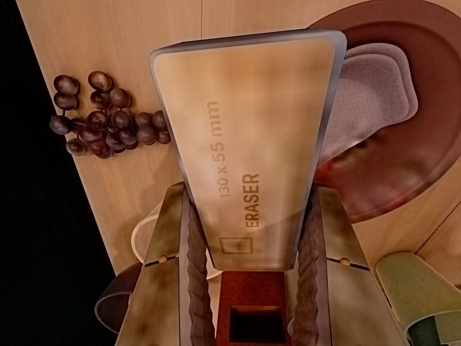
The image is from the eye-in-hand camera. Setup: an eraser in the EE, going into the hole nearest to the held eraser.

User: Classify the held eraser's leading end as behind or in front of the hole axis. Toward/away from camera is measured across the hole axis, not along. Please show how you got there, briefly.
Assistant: Leading end at (252, 250), hole at (256, 323)
Gap along the axis ≈ 127.8 mm
Pushed straight in, it lands at (256, 329)
Its miss has a component of 6.4 px toward the viewer
Scale that way ≈ 1.09 px/mm
Offset = 6.4 / 1.09 = 5.9 mm
=> in front
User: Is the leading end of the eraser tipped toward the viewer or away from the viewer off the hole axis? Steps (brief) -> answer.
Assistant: Leading end at (252, 250)
50 mm back along its center line: (250, 205)
If it were straight, that would be at (249, 197)
The difference has a component of 7.3 px toward the viewer
At about 1.03 px/mm, that's 7.3 / 1.03 = 7.1 mm
Its rear end leans asin(7.1 / 50) = 8° that way, so its leading end points away from the viewer
=> away
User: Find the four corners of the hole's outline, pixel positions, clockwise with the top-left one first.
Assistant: (230, 305), (280, 305), (286, 343), (228, 342)
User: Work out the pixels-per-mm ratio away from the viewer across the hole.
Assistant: 1.1
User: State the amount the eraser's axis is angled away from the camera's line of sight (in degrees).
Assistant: 30°
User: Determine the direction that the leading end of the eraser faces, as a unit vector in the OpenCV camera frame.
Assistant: [0.09, 0.79, 0.61]
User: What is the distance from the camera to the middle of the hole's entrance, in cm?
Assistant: 27.0 cm
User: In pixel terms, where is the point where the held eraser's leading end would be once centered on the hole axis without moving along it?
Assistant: (252, 244)
